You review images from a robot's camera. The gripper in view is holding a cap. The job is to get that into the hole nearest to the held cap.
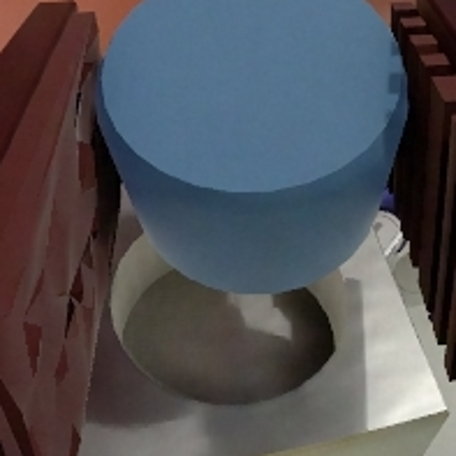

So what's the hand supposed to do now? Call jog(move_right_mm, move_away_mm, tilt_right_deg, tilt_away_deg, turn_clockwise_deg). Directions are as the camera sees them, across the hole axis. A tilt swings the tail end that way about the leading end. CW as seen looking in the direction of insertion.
jog(-2.7, -4.6, 4, 6, 0)
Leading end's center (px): (257, 192)
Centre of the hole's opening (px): (229, 297)
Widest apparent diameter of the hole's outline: 237 px
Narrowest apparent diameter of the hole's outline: 201 px
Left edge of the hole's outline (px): (111, 289)
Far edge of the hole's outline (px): (234, 203)
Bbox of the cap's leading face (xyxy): [140, 99, 376, 300]
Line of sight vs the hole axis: 30°
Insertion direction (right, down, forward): [-0.09, 0.76, 0.65]
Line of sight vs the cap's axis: 32°
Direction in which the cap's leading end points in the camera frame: [-0.02, 0.68, 0.73]
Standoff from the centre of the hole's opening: 14.7 mm
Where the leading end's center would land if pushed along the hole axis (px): (252, 265)
